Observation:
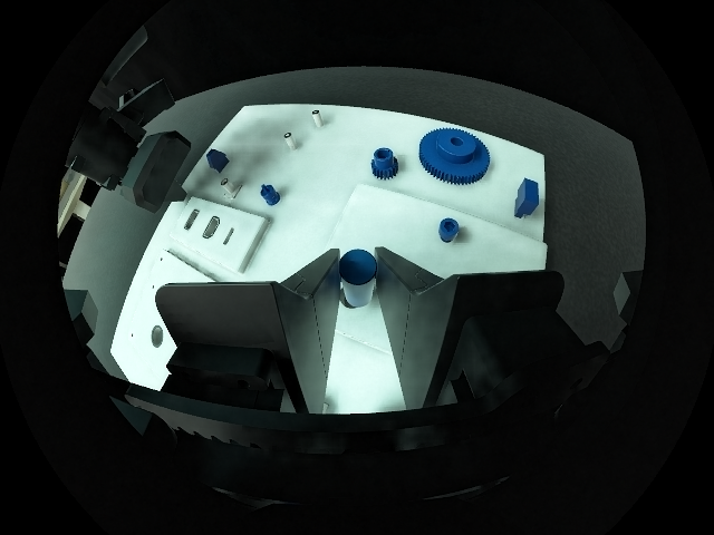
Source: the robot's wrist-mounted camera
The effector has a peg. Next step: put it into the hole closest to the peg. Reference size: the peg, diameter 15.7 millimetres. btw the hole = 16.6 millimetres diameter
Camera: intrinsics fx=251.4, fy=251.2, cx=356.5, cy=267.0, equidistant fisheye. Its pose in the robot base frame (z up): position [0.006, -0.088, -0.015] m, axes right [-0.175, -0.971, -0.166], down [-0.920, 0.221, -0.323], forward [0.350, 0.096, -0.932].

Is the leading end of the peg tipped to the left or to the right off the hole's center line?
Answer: Left
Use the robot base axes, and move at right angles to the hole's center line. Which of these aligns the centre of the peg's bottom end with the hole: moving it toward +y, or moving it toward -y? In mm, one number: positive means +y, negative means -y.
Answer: 4.8
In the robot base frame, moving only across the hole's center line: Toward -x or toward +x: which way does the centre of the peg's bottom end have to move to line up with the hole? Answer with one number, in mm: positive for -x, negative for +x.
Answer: -2.4
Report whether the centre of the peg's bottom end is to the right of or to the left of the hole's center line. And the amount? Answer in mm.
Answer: 5.2 mm right
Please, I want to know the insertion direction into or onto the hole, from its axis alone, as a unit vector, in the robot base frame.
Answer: [0.00, 0.00, -1.00]
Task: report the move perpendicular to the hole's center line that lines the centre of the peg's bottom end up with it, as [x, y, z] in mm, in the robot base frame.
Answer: [2.4, 4.8, 0.0]
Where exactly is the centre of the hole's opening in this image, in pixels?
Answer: (352,295)
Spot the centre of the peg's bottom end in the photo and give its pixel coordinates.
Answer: (358,294)
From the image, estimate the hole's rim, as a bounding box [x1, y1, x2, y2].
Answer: [339, 282, 365, 308]
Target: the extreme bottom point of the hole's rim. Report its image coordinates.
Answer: (352,308)
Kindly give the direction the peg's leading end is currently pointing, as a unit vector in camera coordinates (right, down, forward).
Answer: [0.01, 0.33, 0.94]
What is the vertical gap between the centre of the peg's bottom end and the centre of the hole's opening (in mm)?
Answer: 7.9
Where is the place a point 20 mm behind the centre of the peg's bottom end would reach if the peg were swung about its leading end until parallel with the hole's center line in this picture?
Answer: (352,285)
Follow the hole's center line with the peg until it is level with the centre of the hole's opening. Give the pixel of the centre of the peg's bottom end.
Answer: (360,297)
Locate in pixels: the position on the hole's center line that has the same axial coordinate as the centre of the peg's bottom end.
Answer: (350,292)
